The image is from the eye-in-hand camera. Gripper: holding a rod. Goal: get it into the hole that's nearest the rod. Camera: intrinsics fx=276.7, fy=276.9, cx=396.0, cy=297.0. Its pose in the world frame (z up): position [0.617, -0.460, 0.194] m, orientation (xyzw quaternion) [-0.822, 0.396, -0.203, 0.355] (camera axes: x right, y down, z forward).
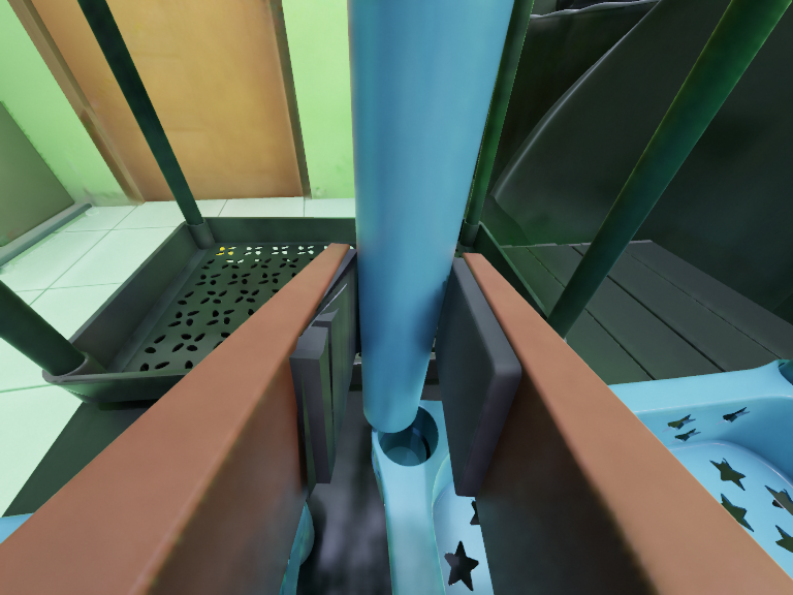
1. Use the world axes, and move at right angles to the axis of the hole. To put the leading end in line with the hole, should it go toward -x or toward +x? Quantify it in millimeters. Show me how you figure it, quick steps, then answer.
Move to the right ≈ 6.7 mm, along [0.49, -0.87, 0.00]
Move away from the viewer ≈ -5.3 mm, along [0.87, 0.49, 0.00]
x: 6.7 × 0.49 + -5.3 × 0.87 = -1.3 mm
Answer: -x, 1.3 mm
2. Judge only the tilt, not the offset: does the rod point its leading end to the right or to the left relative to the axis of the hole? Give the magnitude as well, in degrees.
0°
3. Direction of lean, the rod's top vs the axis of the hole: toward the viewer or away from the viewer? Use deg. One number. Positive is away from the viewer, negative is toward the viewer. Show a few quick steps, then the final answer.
If it were straight, the rod would be seen about 26° from end-on
It's seen about 31° from end-on
Its top leans 31 - 26 = 5° away from the viewer, so its leading end points toward the viewer
Answer: 5
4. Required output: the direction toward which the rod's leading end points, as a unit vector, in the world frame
[-0.07, -0.04, -1.00]
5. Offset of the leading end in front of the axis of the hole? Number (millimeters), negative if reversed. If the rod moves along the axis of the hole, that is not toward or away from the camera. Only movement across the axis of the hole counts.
-5.3
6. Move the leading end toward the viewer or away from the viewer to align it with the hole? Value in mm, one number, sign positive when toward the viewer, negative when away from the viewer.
5.3
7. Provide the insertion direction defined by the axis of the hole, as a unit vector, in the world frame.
[0.00, 0.00, -1.00]
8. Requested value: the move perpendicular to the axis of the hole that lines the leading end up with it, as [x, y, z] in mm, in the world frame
[-1.3, -8.4, 0.0]
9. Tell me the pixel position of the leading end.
[390, 408]
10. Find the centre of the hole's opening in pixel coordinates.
[407, 431]
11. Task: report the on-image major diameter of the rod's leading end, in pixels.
54 px
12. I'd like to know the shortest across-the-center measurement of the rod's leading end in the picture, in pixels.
49 px
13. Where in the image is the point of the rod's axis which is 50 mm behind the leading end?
[402, 281]
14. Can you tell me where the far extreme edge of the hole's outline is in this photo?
[410, 403]
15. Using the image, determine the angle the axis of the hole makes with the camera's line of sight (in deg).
23°
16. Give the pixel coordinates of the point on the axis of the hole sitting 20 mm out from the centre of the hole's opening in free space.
[413, 400]
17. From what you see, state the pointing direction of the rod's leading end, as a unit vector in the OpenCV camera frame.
[-0.07, 0.79, 0.60]
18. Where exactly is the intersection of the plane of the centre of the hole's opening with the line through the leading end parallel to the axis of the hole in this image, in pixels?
[389, 412]
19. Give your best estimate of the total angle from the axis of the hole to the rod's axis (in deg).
5°
